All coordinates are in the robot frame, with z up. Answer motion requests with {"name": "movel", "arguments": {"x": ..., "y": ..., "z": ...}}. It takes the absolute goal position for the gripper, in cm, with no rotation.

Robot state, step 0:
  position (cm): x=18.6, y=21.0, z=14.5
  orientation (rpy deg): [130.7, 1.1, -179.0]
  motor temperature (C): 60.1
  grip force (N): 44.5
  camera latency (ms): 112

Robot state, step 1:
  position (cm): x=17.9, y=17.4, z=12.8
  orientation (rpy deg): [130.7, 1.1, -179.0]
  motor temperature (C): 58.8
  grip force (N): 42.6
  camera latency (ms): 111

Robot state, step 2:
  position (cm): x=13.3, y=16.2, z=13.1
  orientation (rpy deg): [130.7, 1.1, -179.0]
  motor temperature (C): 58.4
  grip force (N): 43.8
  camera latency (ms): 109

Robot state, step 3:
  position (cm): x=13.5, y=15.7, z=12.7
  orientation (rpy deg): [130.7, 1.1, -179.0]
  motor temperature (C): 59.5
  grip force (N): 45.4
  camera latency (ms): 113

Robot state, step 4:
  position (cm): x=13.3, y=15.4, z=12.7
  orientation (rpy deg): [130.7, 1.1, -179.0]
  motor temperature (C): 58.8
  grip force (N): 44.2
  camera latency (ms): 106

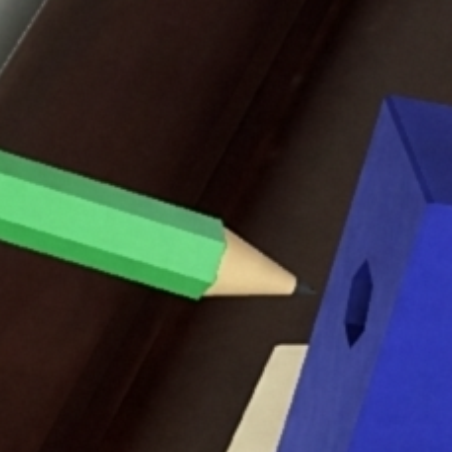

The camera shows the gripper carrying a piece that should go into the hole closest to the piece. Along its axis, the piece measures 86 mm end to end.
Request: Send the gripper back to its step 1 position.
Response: {"name": "movel", "arguments": {"x": 17.9, "y": 17.4, "z": 12.8}}
